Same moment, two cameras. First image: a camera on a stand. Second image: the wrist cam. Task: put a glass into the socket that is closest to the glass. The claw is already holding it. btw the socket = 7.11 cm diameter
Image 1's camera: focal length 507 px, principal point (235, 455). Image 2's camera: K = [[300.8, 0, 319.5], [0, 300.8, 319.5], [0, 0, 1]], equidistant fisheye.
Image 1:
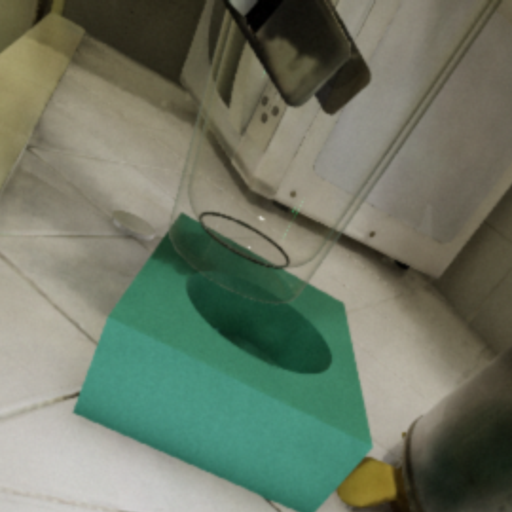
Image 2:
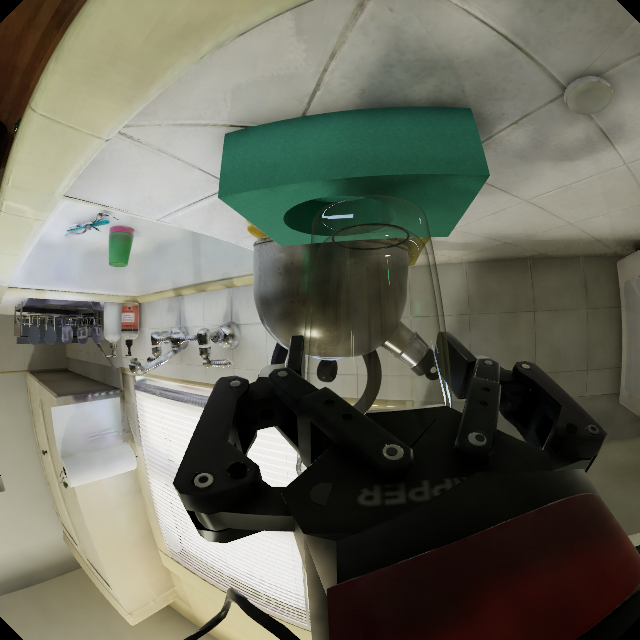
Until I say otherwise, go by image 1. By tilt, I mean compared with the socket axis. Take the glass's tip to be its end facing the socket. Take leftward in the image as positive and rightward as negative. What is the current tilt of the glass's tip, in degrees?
-2°

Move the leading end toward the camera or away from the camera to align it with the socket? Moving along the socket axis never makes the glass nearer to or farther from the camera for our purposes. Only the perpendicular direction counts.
Toward

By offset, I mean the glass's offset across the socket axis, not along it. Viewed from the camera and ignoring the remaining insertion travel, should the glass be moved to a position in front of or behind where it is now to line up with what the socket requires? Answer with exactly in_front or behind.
in_front

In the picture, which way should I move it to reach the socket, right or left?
right

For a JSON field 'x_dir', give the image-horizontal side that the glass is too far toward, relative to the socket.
left

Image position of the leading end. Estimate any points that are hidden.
(233, 266)

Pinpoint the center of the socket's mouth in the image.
(262, 319)

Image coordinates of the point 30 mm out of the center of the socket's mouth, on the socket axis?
(298, 257)

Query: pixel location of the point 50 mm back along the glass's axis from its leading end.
(287, 148)

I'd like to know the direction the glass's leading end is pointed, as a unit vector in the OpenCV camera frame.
[-0.43, 0.69, 0.59]

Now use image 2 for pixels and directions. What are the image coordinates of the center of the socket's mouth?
(339, 219)

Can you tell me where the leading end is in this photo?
(369, 217)

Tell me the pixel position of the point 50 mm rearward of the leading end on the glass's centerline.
(374, 306)

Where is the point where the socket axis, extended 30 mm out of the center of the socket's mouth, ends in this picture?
(341, 264)

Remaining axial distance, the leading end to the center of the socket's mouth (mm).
7.9 mm

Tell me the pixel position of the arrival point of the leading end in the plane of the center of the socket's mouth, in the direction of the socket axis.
(368, 204)

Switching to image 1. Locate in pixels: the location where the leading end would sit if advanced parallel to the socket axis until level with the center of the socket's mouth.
(225, 281)
